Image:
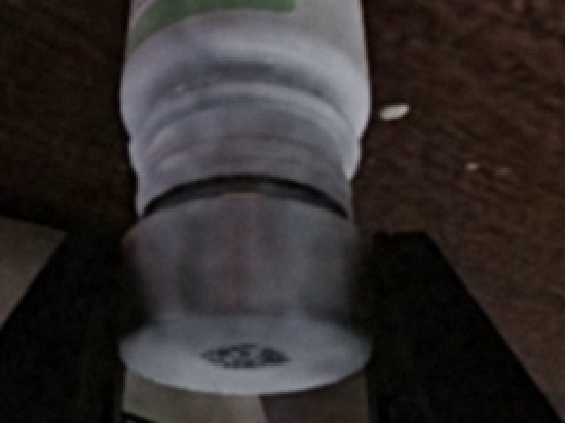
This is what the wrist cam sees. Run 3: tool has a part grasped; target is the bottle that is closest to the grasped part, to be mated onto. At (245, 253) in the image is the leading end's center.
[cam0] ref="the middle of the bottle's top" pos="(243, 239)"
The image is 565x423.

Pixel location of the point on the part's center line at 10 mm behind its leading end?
(245, 342)
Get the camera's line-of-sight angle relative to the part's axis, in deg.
64°
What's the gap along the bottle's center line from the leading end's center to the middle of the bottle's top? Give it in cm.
0.20 cm
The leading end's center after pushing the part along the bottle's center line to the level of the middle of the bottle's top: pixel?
(245, 237)
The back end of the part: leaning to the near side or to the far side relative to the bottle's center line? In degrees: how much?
far side, 5°
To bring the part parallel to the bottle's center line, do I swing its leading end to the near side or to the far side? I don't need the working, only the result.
far side
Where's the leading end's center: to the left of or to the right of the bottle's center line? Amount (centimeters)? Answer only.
right, 0.02 cm
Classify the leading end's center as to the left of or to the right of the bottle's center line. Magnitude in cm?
right, 0.02 cm
